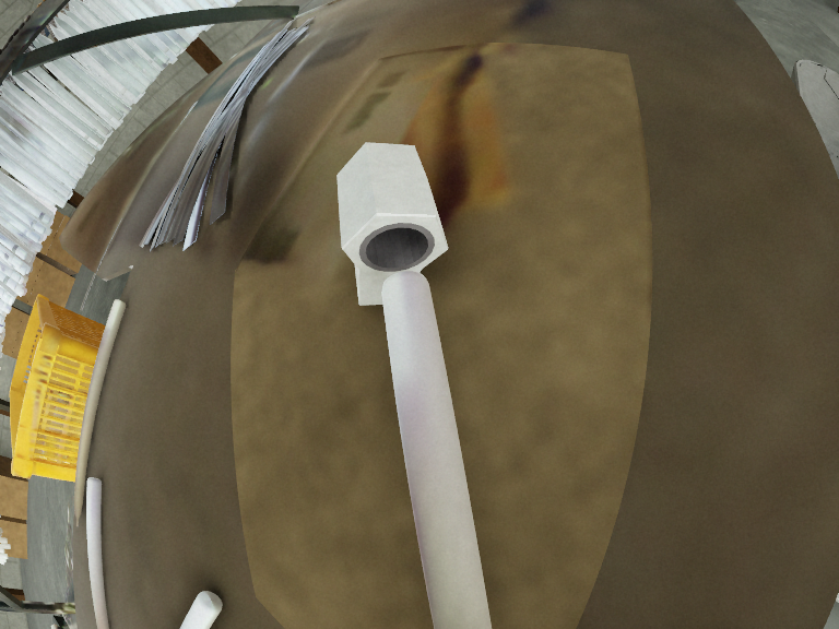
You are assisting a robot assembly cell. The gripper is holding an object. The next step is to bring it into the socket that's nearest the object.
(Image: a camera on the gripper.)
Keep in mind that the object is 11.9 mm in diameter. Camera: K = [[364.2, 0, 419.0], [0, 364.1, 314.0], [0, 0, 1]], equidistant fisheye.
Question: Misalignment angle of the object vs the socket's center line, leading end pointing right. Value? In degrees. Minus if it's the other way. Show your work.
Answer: Leading end at (404, 282)
50 mm back along its center line: (439, 491)
If it were straight, that would be at (446, 489)
The difference has a component of 7.0 px left
At about 5.03 px/mm, that's 7.0 / 5.03 = 1.4 mm
Its rear end leans asin(1.4 / 50) = 2° that way, so its leading end points right
=> 2

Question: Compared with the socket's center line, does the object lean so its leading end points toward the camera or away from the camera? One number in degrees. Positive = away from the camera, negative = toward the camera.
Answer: 2

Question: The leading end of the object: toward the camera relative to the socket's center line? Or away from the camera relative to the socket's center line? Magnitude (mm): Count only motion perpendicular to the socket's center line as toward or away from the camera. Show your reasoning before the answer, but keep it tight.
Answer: Leading end at (404, 282), socket at (397, 249)
Gap along the axis ≈ 11.1 mm
Pushed straight in, it lands at (397, 247)
Its miss has a component of 1.5 px toward the camera
Scale that way ≈ 2.31 px/mm
Offset = 1.5 / 2.31 = 0.6 mm
=> toward, 0.6 mm
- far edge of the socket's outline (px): (400, 267)
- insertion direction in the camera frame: [-0.18, -0.87, 0.46]
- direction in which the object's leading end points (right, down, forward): [-0.15, -0.86, 0.50]
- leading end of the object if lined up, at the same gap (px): (403, 283)
